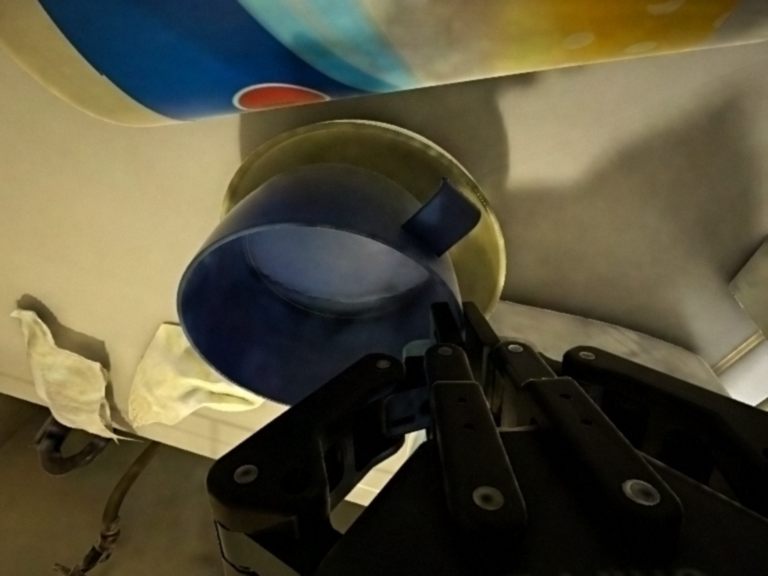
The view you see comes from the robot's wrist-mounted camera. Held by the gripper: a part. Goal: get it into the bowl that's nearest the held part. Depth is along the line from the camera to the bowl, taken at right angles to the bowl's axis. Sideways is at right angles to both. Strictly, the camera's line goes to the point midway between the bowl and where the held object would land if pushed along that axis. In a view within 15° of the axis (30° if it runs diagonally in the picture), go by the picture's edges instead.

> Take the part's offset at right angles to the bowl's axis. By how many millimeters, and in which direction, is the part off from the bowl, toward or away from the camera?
10.3 mm toward the camera
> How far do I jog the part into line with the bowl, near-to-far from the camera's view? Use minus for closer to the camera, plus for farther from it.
+10.3 mm
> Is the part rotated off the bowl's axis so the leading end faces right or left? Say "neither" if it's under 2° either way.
Left
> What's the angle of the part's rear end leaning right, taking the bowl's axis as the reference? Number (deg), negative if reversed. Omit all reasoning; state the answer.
8.1
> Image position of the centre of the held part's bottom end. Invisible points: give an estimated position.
[340, 252]
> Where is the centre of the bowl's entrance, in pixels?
[357, 268]
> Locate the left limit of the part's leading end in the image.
[241, 219]
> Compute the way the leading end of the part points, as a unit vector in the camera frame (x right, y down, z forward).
[0.05, -0.68, 0.73]
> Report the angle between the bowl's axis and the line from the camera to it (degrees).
39.1
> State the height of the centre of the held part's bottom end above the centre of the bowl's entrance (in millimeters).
6.8
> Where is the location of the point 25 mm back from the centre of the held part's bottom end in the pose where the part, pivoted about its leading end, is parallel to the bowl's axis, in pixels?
[324, 285]
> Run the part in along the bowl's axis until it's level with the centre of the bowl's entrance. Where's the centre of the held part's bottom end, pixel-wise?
[343, 244]
